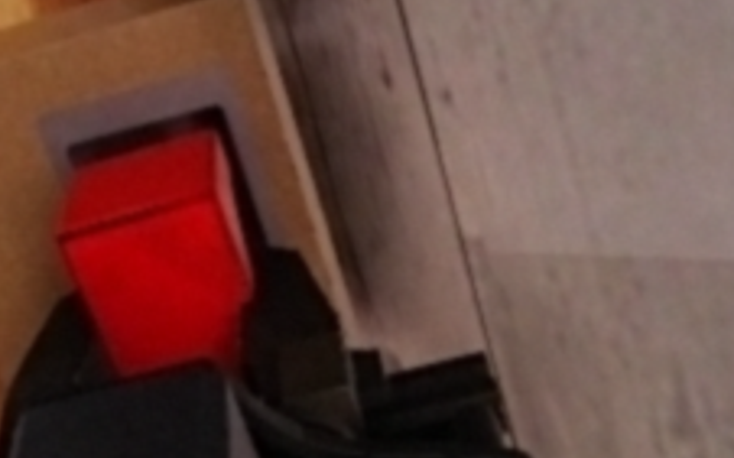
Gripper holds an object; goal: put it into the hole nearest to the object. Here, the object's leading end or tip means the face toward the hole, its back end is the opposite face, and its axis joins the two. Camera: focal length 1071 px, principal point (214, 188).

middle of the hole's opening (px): (191, 258)
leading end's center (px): (193, 278)
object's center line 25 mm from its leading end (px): (190, 344)
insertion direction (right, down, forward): [0.06, -0.44, 0.90]
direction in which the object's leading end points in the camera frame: [0.00, -0.40, 0.92]
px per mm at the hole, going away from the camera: 4.0
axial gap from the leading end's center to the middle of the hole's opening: 13.3 mm
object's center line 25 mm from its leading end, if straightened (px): (182, 348)
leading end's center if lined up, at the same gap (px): (186, 291)
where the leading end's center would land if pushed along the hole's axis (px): (197, 246)

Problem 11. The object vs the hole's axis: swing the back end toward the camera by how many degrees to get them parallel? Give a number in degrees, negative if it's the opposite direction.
-3

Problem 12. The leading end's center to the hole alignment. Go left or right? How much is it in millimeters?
left, 1.0 mm

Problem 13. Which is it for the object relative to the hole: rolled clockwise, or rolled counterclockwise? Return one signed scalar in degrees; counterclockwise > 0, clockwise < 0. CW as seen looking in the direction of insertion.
0

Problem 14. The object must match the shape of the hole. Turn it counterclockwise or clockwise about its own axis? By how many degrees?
0°

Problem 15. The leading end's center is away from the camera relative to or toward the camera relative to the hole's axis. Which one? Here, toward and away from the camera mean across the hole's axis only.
toward

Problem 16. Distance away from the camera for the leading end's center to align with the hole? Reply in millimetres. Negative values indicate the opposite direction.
3.2
